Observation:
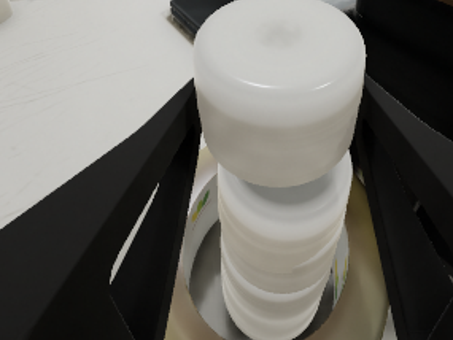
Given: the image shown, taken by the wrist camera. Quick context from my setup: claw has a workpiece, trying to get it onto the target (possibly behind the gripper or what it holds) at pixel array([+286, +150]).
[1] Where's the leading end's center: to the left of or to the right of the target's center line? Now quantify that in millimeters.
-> Left, 4.6 mm
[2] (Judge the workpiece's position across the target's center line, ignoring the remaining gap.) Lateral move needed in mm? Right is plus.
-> 4.6 mm
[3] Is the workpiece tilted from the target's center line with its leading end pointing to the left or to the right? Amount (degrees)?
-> Right, 3.2°
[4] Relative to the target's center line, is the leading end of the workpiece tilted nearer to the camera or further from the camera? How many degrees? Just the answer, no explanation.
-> Further, 1.4°
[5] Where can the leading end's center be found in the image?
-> (278, 109)
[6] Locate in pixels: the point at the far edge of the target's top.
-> (290, 100)
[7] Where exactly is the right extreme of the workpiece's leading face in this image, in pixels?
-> (354, 117)
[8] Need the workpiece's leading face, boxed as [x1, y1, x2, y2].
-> [202, 58, 354, 187]
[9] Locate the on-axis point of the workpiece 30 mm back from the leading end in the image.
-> (279, 44)
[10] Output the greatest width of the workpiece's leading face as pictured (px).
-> 153 px
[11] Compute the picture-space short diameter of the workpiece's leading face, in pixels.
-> 128 px
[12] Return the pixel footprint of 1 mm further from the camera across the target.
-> 2.3
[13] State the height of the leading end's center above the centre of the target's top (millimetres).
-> 22.3 mm
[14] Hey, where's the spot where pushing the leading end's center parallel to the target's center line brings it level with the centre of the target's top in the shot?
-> (274, 149)
